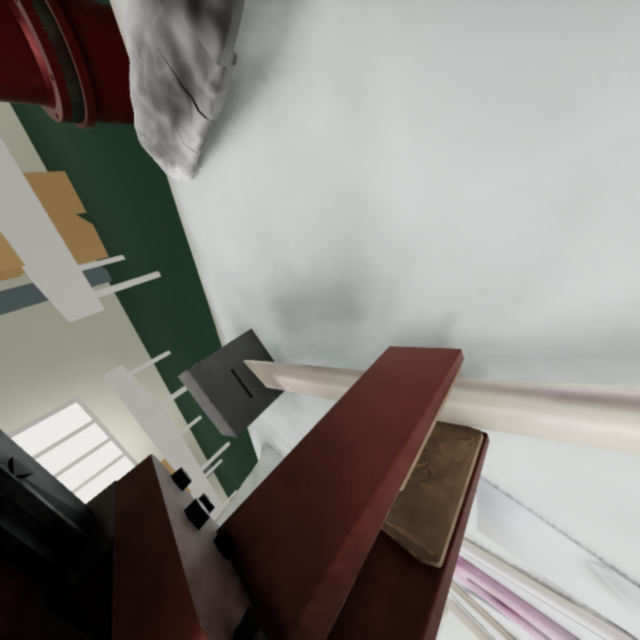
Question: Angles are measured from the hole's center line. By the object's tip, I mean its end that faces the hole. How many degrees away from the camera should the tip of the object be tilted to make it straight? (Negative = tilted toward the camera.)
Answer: 4°
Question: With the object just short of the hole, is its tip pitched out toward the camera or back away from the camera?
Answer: Out toward the camera
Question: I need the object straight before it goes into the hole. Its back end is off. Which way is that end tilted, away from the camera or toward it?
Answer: Away from the camera.
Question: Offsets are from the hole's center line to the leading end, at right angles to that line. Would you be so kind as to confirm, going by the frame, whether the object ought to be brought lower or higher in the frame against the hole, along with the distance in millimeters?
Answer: Lower, 3.9 mm
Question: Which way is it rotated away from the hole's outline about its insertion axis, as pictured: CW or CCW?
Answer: CCW
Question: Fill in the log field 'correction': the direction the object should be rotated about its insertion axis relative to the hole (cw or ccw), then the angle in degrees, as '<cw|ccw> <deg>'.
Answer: cw 10
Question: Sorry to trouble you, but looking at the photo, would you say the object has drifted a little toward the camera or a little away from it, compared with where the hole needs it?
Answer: away
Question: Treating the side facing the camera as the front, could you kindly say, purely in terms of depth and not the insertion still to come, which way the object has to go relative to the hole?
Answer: Toward the front
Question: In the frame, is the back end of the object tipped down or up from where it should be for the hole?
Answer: down
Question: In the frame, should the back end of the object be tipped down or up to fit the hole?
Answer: up
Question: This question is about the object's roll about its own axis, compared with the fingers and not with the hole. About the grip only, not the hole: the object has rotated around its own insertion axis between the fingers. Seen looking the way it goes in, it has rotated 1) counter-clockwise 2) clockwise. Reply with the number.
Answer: 1
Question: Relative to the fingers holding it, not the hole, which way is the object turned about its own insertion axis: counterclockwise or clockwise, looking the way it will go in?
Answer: Counterclockwise
